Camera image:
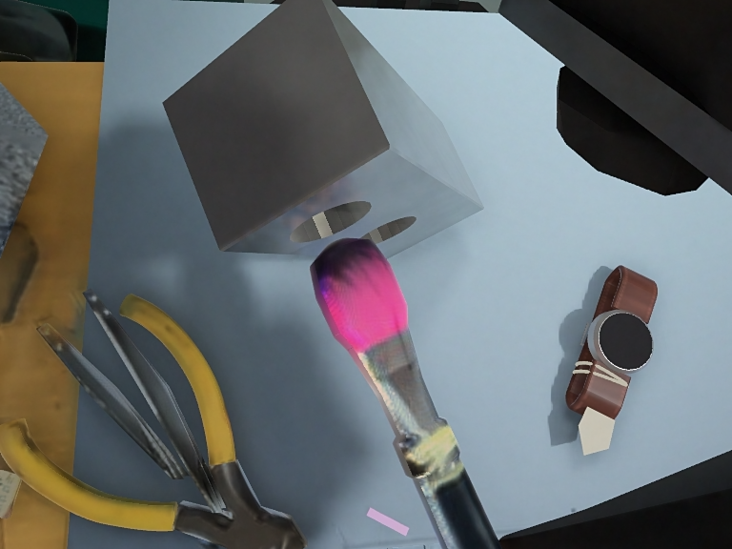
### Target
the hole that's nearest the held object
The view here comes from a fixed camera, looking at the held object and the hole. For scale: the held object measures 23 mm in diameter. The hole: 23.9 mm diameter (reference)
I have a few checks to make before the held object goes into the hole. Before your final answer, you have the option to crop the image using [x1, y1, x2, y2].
[130, 90, 560, 520]
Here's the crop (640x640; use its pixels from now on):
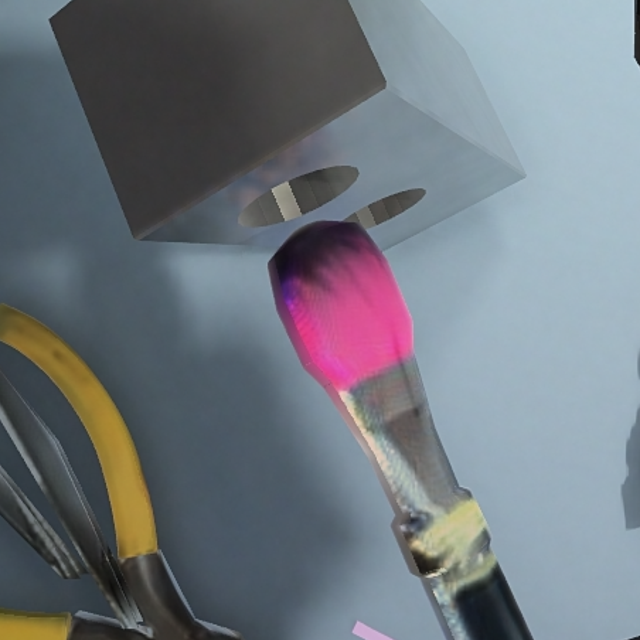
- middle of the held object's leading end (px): [307, 229]
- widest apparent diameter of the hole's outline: 130 px
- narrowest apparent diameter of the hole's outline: 37 px
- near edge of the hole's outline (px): [291, 179]
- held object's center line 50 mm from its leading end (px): [416, 475]
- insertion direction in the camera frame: [-0.40, -0.90, 0.16]
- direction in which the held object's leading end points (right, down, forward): [-0.40, -0.89, 0.20]
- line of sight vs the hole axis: 73.7 degrees
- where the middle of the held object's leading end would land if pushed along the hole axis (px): [298, 209]
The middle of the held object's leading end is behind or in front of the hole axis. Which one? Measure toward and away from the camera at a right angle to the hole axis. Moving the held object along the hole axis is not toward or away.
behind
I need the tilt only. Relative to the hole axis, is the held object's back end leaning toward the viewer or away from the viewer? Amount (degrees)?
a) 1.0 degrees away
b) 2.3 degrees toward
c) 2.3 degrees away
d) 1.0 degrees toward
b
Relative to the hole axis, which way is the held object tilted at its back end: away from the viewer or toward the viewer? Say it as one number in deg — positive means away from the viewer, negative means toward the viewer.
-2.3
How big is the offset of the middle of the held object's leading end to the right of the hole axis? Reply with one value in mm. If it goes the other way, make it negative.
-1
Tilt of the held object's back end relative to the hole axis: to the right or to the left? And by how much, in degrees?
right, 0.6 degrees
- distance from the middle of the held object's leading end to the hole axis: 7 mm
